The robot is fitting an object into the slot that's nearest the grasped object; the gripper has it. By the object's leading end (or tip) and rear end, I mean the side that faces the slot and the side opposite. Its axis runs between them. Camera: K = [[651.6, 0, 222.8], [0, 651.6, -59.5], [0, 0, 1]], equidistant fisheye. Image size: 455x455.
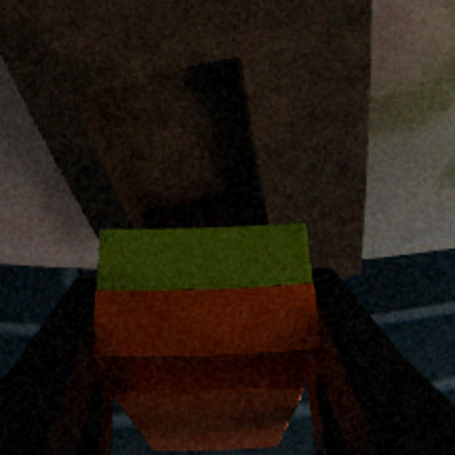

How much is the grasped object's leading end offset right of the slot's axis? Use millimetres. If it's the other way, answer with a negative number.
0.5
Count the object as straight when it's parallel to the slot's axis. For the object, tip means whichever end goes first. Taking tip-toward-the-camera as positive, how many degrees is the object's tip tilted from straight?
4 degrees
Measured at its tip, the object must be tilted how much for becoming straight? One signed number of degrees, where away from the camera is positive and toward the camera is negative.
+4°
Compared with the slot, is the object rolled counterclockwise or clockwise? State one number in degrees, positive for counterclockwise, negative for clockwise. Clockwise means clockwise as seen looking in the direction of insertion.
-7
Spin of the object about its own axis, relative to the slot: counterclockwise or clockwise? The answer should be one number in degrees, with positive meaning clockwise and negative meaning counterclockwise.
7
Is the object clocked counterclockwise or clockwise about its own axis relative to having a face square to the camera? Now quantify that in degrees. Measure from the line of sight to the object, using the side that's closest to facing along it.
Counterclockwise, 1 deg
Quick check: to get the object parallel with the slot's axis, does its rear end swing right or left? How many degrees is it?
Right, 7 deg
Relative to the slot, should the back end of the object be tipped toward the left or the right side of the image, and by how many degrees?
Toward the right side, 7 degrees
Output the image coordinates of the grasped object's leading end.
[207, 302]
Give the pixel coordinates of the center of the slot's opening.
[185, 175]
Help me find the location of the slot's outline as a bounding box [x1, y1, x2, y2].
[69, 55, 270, 256]
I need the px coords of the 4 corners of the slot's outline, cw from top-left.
[69, 89], [240, 55], [270, 232], [146, 256]
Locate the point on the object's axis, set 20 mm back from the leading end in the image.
[211, 402]
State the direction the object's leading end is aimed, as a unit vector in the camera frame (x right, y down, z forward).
[-0.04, -0.60, 0.80]
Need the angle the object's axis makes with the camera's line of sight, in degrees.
69 deg
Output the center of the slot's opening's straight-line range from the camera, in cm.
14.1 cm
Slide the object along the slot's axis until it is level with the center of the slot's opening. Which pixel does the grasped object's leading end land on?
[188, 179]
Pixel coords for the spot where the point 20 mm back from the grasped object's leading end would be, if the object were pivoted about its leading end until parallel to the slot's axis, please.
[224, 400]
